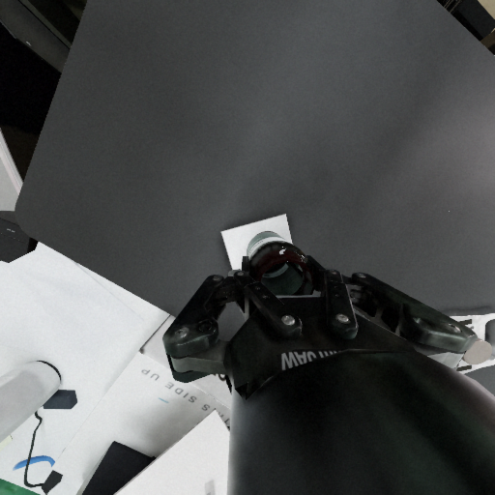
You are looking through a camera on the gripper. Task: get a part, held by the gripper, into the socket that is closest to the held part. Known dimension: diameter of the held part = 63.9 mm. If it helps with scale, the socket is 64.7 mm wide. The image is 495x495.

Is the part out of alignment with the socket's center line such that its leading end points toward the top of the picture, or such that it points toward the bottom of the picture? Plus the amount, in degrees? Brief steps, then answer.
Leading end at (266, 251)
50 mm back along its center line: (272, 262)
If it were straight, that would be at (271, 260)
The difference has a component of 2.1 px toward the bottom of the picture
At about 0.78 px/mm, that's 2.1 / 0.78 = 2.7 mm
Its rear end leans asin(2.7 / 50) = 3° that way, so its leading end points toward the top of the picture
=> 3° up
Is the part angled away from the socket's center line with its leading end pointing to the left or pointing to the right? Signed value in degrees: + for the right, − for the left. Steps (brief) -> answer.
Leading end at (266, 251)
50 mm back along its center line: (272, 262)
If it were straight, that would be at (271, 260)
The difference has a component of 0.7 px to the right
At about 0.81 px/mm, that's 0.7 / 0.81 = 0.9 mm
Its rear end leans asin(0.9 / 50) = 1° that way, so its leading end points to the left
=> -1
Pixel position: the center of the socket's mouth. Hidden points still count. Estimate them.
(267, 249)
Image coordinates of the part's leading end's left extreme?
(247, 251)
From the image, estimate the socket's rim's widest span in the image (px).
36
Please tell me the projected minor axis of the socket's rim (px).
35
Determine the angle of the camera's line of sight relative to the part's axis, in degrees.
17
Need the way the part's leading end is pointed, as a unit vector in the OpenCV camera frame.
[-0.01, -0.23, 0.97]
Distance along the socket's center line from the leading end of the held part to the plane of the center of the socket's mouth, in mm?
Unclear from nearly end-on: roughly 10 to 37 mm. A look from the side would help.
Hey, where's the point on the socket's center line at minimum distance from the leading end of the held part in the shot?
(270, 252)
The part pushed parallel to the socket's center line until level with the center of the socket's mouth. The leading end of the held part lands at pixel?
(264, 248)
